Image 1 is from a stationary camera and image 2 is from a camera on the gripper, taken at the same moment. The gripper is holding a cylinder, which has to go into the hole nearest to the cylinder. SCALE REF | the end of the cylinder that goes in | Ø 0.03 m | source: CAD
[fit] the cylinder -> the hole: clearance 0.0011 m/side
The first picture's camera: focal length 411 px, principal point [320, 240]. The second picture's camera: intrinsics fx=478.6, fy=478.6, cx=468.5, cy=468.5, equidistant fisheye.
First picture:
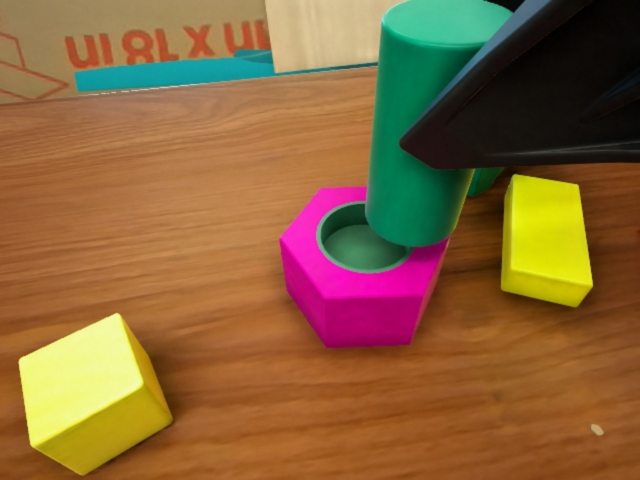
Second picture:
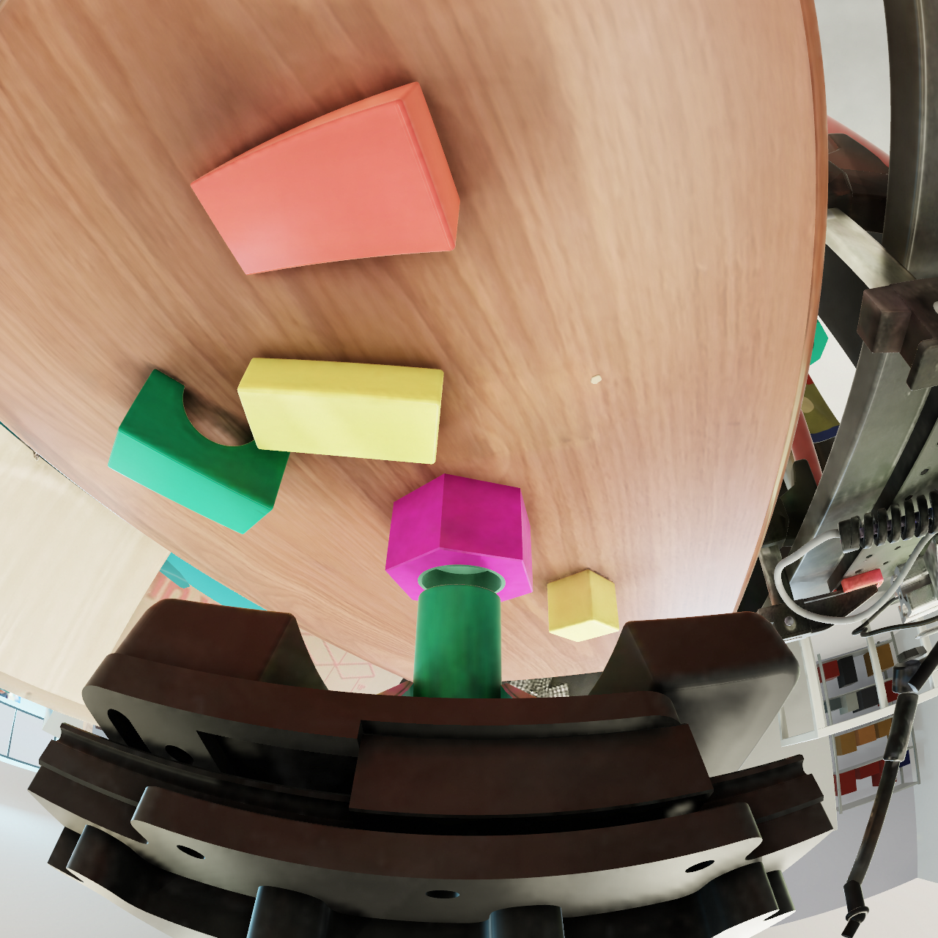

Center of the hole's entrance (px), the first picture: [365, 234]
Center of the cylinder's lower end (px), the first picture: [410, 214]
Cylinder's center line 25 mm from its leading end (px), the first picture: [421, 151]
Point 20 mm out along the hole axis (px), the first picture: [369, 191]
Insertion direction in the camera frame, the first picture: [0.03, 0.68, 0.74]
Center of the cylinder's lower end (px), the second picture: [459, 598]
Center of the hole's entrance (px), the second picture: [461, 583]
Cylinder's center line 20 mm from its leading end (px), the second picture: [457, 651]
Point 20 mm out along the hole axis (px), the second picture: [459, 630]
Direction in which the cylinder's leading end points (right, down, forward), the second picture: [0.02, -0.81, 0.59]
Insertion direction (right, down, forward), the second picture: [0.03, -0.80, 0.60]
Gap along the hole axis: 12.2 mm
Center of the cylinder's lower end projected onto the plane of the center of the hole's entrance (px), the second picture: [460, 568]
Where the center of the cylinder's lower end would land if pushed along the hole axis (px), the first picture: [405, 239]
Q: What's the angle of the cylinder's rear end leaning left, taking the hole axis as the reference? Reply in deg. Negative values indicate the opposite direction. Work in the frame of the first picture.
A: 0
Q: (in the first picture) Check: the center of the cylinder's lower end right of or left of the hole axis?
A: Right
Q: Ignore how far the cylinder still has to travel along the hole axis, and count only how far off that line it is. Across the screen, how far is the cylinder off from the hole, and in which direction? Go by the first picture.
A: 14.1 mm to the right
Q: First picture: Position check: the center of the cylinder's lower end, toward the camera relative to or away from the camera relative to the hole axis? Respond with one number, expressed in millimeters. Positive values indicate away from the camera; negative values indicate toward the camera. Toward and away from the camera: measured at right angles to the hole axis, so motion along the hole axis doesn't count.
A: 0.0
